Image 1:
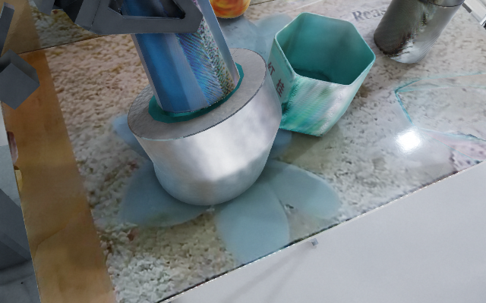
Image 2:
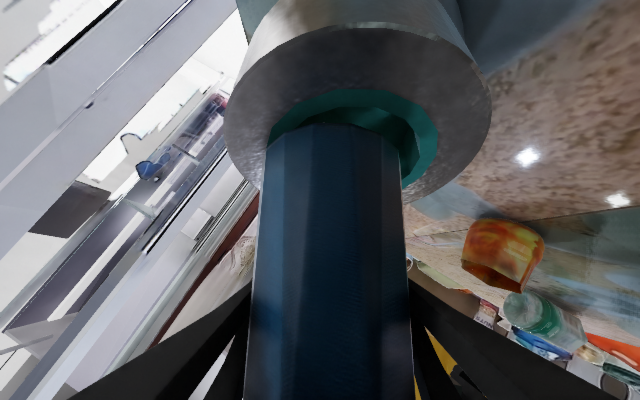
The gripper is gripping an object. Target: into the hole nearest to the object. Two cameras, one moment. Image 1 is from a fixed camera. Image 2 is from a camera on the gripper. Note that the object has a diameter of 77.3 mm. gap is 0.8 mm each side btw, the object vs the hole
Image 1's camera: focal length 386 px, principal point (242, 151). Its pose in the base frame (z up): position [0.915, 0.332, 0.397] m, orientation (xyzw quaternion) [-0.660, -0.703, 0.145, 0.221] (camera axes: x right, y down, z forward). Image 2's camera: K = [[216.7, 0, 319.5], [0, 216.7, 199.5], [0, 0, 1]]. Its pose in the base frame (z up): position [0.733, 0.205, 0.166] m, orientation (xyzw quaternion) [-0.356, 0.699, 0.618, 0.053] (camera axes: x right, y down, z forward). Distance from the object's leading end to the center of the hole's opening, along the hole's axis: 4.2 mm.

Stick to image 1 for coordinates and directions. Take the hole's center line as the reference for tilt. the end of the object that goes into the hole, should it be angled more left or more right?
right
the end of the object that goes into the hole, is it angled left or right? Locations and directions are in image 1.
left
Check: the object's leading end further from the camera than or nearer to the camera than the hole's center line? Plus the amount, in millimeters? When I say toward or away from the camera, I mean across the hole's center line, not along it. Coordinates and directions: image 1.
10.0 mm nearer
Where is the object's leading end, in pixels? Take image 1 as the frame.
(198, 88)
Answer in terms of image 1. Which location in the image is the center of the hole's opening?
(195, 88)
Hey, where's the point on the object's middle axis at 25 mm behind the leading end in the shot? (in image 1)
(188, 63)
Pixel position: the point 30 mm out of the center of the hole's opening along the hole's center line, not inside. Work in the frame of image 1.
(181, 61)
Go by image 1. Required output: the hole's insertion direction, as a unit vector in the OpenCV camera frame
[0.33, 0.71, 0.63]
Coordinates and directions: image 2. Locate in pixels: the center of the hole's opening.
(348, 164)
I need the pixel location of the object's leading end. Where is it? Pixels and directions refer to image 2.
(330, 170)
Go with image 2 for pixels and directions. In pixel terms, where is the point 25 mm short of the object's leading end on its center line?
(329, 209)
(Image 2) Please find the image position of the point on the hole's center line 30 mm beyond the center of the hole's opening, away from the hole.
(349, 209)
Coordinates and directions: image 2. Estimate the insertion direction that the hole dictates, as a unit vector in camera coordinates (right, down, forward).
[0.03, -0.87, 0.49]
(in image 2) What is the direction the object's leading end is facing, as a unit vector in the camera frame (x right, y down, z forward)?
[0.03, -0.90, 0.43]
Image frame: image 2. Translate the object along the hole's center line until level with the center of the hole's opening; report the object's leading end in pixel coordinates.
(330, 165)
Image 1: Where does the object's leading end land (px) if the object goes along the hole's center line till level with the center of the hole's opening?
(200, 91)
